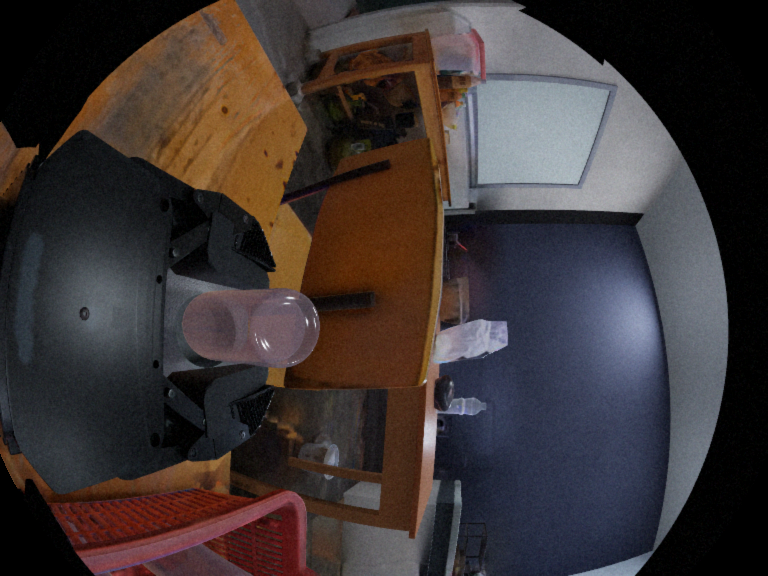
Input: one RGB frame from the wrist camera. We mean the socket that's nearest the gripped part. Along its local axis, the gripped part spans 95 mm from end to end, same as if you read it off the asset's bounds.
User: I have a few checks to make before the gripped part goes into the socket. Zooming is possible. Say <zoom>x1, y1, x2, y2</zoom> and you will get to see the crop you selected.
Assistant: <zoom>130, 160, 420, 450</zoom>
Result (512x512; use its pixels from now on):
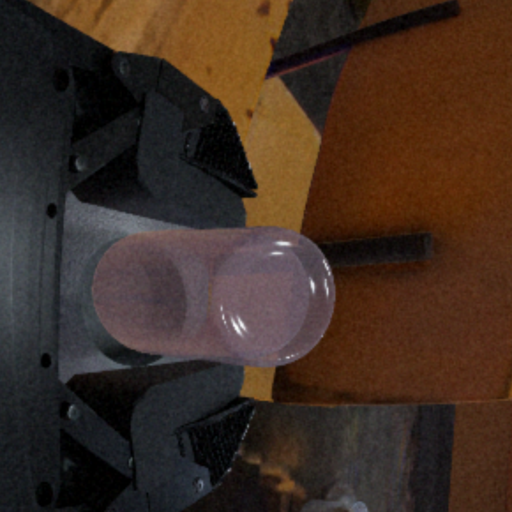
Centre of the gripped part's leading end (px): [156, 292]
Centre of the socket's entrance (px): [138, 304]
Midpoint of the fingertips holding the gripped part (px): [240, 296]
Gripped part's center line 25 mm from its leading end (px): [181, 294]
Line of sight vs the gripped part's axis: 26 deg
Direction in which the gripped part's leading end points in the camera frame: [-0.86, 0.07, 0.51]
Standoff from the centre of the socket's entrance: 12.7 mm
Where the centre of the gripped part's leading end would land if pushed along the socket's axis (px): [139, 291]

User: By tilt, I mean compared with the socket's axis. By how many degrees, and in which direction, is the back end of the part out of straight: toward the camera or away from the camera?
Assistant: 17°, toward the camera

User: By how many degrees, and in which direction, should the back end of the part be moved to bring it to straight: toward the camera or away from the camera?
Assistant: 17°, away from the camera
